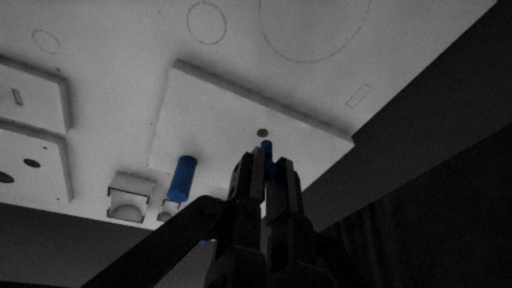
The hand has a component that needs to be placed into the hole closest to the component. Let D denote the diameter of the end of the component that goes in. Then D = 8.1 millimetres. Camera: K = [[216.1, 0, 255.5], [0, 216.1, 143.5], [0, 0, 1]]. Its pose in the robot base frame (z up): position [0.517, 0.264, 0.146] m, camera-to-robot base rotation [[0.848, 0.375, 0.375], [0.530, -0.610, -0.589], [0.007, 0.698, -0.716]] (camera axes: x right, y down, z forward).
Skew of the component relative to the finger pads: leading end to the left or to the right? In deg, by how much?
Can't tell exactly from this view: somewhere between 22° left and 8° right. A closer look or another angle would help.
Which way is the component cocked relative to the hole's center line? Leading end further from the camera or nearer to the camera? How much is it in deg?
Can't tell exactly from this view: somewhere between 7° nearer and 28° further. A closer look or another angle would help.
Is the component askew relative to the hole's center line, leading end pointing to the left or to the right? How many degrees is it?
Unclear from this view: somewhere between 12° left and 20° right. I'd look again from closer, or from another side.
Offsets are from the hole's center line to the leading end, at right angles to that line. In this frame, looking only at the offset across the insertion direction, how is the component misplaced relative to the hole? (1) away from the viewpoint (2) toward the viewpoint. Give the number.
2
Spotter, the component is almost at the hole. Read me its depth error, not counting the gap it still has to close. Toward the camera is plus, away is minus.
+6 mm
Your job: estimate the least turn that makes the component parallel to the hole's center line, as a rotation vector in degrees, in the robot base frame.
[-2, 2, 0]
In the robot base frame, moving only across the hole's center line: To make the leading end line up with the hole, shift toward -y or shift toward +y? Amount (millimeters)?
6 mm -y
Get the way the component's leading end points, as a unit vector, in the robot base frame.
[0.04, 0.03, -1.00]
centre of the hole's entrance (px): (262, 133)
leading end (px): (266, 143)
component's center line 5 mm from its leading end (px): (266, 148)
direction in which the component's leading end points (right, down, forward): [0.04, -0.70, 0.71]
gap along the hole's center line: 18 mm
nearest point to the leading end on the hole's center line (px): (263, 150)
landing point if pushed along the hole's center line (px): (265, 127)
